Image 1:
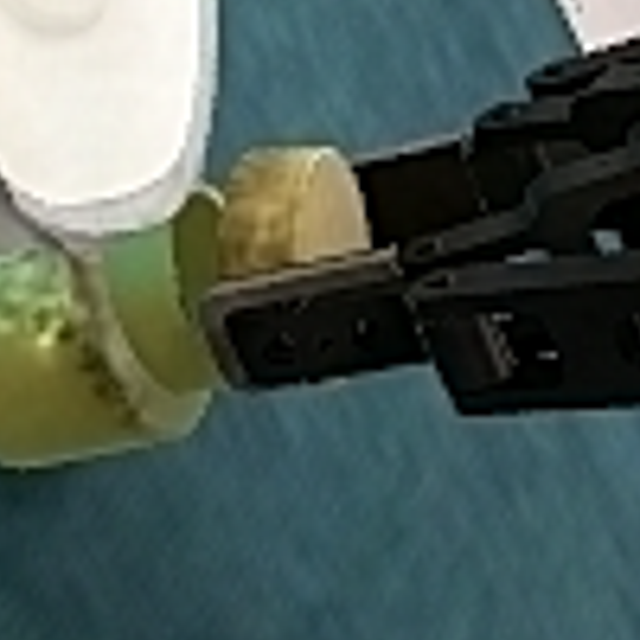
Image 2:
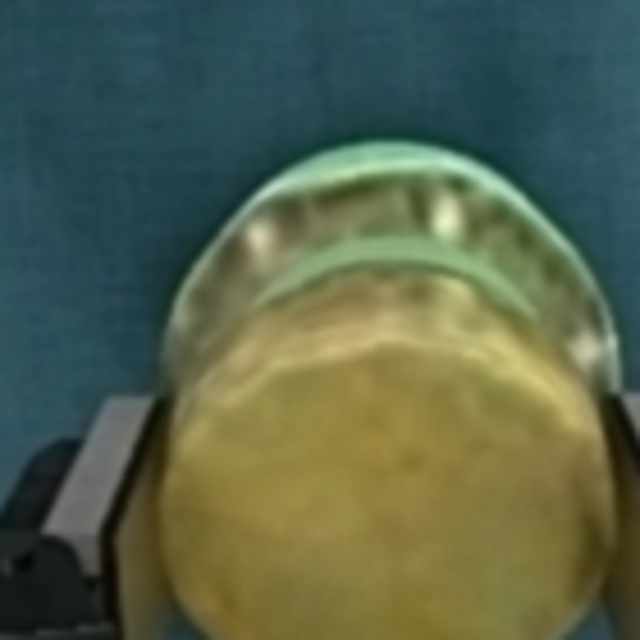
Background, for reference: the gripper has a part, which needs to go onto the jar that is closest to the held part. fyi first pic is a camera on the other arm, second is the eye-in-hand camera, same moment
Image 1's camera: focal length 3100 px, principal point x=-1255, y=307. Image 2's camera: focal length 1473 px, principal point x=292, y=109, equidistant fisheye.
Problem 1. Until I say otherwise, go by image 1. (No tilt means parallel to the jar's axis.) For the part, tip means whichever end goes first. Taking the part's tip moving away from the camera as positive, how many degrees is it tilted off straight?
-5°
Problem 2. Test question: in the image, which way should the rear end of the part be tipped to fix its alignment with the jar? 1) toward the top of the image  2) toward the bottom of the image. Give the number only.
1
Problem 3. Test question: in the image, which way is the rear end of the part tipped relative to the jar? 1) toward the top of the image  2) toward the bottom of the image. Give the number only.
2
